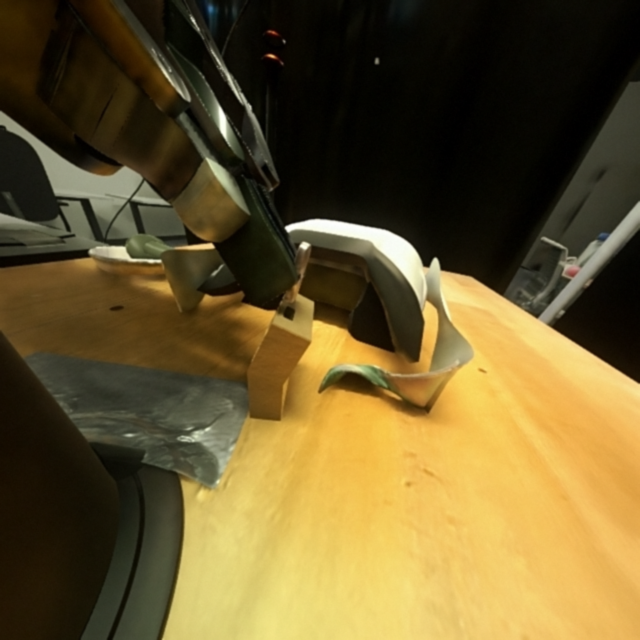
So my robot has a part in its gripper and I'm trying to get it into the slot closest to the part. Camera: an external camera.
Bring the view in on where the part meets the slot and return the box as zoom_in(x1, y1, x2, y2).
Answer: zoom_in(230, 240, 350, 360)
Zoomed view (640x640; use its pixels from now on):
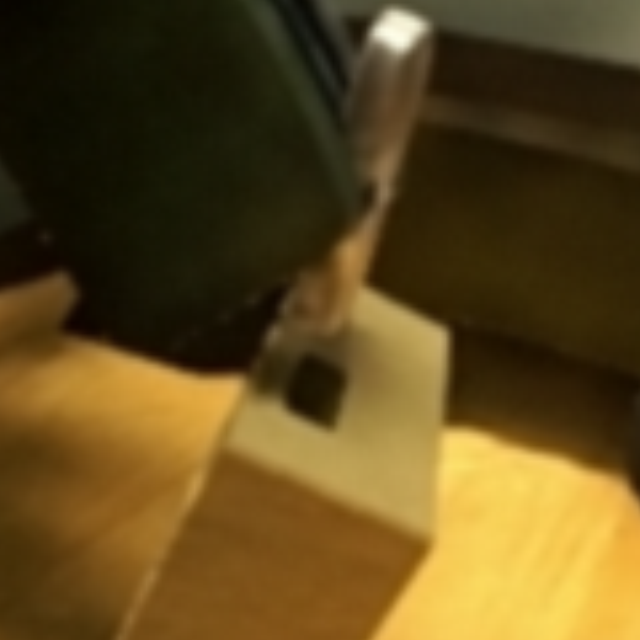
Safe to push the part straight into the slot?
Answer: Not yet. Swing the part's rear end 11° right, pivoting on its leading end. Turn it 10° counterclockwise, as seen from its rear end. Move the part 2 mm right and 3 mm closer to the camera. Then slide it straight in.
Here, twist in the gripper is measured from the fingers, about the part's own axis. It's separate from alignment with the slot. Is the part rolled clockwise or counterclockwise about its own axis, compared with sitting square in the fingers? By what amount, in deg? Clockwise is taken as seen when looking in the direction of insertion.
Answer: Clockwise, 1°
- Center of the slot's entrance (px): [317, 389]
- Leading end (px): [318, 324]
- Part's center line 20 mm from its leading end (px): [392, 75]
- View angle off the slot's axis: 64°
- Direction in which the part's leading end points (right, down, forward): [-0.33, 0.85, 0.41]
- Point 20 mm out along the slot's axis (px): [440, 167]
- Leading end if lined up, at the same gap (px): [337, 353]
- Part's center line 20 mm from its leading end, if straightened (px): [439, 98]
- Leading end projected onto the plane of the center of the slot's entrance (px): [299, 360]
